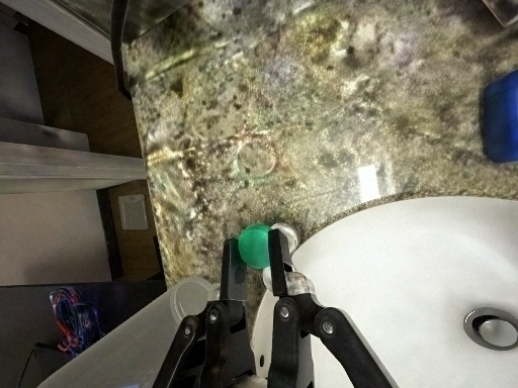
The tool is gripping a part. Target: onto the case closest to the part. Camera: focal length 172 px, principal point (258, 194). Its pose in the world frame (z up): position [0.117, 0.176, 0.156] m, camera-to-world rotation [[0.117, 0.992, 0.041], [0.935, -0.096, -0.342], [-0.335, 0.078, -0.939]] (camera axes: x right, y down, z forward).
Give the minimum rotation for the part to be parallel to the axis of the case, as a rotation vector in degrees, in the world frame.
[1, -1, 0]
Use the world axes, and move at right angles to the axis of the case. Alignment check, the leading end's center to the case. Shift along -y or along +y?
+y
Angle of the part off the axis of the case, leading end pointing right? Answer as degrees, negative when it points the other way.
-2
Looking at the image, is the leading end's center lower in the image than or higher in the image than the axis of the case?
Higher
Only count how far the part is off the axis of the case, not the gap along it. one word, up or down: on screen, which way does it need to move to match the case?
down
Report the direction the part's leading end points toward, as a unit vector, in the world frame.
[-0.02, -0.02, -1.00]
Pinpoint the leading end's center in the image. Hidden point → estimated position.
(260, 244)
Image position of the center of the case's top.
(280, 242)
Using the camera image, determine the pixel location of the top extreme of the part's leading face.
(260, 223)
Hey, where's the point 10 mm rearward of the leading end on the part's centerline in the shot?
(256, 249)
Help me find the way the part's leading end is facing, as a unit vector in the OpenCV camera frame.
[0.31, -0.10, 0.95]
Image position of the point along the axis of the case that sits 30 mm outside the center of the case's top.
(271, 257)
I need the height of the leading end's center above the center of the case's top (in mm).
21.8 mm
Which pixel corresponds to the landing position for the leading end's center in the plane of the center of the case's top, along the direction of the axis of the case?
(268, 235)
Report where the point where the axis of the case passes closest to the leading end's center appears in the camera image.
(274, 252)
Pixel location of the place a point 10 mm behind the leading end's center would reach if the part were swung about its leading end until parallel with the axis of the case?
(255, 249)
